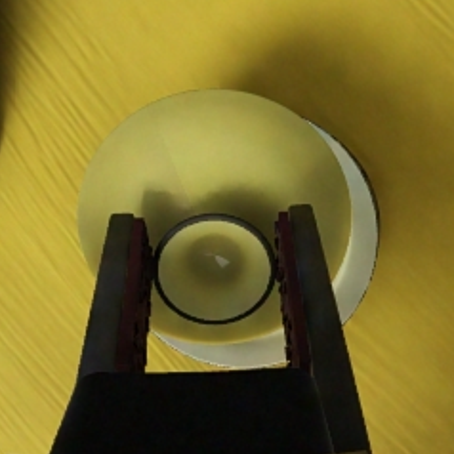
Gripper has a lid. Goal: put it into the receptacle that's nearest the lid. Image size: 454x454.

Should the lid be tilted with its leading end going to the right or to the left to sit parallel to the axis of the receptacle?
right
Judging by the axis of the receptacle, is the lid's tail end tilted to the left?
no
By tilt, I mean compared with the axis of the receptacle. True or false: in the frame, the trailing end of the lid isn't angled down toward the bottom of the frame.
False
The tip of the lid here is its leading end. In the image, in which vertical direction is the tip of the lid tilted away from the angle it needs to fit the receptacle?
Up
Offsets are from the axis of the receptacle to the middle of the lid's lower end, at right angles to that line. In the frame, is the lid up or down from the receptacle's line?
It's up from the line in the frame.
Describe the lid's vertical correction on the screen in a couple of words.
Move it down
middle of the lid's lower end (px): (214, 224)
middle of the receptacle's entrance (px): (241, 237)
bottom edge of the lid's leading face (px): (214, 342)
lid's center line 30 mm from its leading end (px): (214, 270)
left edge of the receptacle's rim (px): (114, 235)
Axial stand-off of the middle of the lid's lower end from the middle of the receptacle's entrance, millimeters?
Can't tell exactly from nearly end-on: roughly 28 to 49 mm. A side view would settle it.
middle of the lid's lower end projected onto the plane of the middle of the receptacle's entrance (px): (231, 221)
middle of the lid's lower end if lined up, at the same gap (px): (226, 244)
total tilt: 20 degrees
